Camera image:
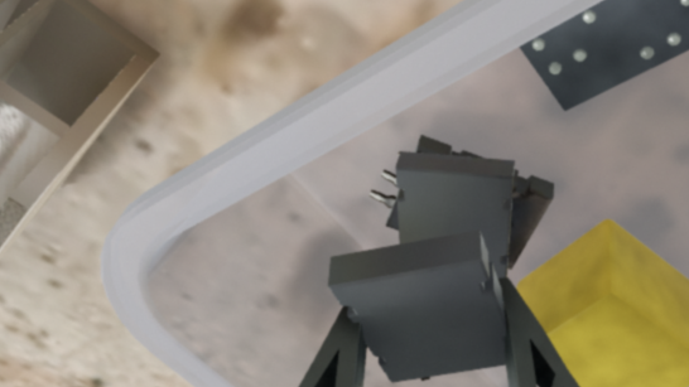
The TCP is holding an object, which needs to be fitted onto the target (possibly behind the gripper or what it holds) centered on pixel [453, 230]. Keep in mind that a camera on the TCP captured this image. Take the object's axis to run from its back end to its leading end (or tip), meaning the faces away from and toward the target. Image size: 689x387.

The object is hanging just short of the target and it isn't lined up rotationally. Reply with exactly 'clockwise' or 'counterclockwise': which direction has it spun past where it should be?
counterclockwise
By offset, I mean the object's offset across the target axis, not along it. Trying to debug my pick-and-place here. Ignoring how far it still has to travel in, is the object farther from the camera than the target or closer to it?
Closer
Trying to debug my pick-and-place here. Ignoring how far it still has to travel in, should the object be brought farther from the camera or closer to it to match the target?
Farther
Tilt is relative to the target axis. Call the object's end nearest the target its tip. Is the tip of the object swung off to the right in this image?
No.
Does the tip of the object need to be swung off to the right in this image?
Yes.
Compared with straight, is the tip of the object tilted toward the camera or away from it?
The tip is tilted 7.8° toward the camera.
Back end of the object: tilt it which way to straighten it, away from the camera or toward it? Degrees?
Toward the camera, 7.8°
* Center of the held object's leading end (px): (431, 297)
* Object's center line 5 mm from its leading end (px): (431, 328)
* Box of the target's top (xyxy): [394, 167, 513, 287]
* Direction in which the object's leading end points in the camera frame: [-0.04, -0.73, 0.68]
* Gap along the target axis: 27.7 mm
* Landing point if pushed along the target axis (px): (456, 174)
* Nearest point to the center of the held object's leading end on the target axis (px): (429, 355)
